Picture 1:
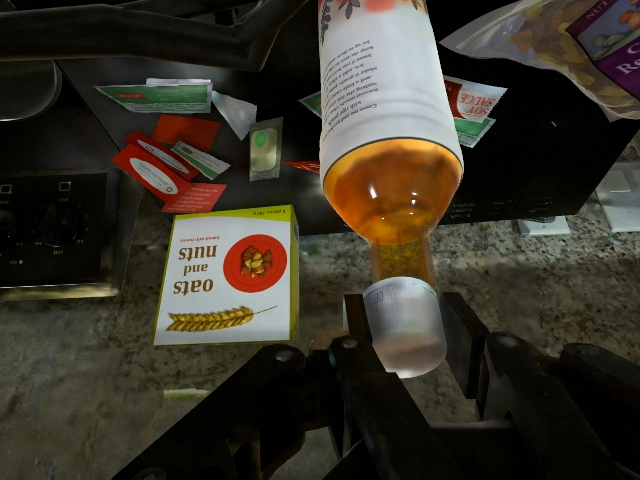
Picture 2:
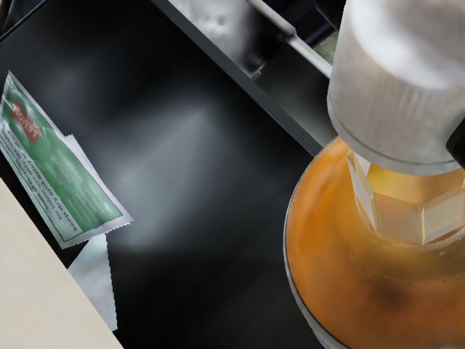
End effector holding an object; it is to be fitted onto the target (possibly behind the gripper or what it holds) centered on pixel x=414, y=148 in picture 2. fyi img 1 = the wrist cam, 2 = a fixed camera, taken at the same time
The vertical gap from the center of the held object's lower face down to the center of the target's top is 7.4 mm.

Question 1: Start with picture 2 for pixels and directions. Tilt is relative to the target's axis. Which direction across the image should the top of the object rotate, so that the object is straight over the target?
Left

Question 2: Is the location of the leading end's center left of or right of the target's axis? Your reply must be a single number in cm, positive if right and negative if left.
-0.06

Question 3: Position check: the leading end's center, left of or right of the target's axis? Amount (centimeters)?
left, 0.06 cm

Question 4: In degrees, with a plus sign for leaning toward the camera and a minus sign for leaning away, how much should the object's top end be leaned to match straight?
+14.4°

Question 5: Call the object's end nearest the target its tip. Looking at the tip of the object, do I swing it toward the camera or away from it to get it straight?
Away

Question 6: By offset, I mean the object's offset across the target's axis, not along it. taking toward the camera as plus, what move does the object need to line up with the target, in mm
+5.1 mm

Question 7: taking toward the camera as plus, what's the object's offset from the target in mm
-5.1 mm
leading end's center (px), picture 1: [397, 303]
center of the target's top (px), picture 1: [404, 289]
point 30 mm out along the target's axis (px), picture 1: [416, 362]
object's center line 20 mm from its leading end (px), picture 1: [403, 346]
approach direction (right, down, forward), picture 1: [-0.04, -0.86, 0.51]
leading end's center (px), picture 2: [409, 108]
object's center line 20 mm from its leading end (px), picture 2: [432, 36]
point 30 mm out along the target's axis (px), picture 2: [412, 82]
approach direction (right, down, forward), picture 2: [0.17, 0.34, 0.93]
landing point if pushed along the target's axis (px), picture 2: [410, 123]
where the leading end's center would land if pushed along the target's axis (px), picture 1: [395, 286]

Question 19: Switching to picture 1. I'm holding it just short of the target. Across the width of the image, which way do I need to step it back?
To the right.

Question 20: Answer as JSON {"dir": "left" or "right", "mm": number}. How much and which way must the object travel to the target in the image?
{"dir": "right", "mm": 3.8}
